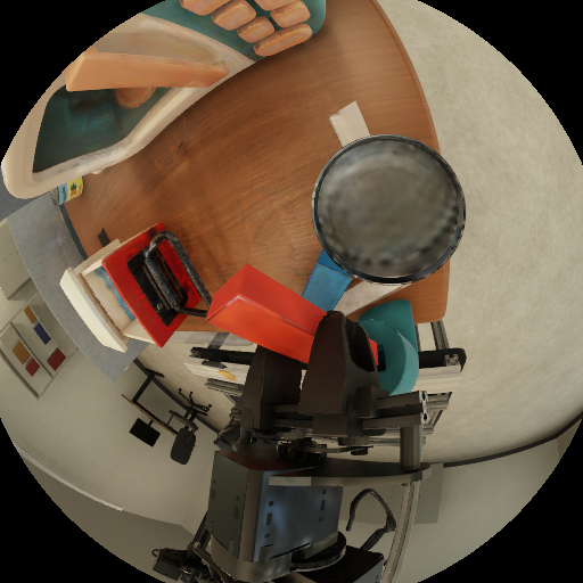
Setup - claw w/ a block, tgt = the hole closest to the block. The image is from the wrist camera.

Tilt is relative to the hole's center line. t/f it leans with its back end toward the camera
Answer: false

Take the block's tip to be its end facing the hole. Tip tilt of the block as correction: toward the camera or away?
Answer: As correction, the tip should be tilted 6° away from the camera.

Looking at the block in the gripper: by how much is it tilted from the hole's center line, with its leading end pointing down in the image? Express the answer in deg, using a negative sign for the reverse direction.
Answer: 1

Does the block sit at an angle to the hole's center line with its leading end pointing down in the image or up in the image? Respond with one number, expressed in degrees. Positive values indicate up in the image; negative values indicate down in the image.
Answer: -1

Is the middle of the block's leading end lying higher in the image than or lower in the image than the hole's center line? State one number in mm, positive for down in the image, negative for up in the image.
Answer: -0.3
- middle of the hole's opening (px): [362, 362]
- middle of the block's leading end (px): [357, 359]
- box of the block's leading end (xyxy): [338, 342, 379, 375]
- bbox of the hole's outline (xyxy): [341, 343, 386, 378]
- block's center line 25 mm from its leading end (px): [332, 348]
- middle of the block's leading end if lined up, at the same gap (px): [357, 360]
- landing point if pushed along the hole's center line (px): [362, 361]
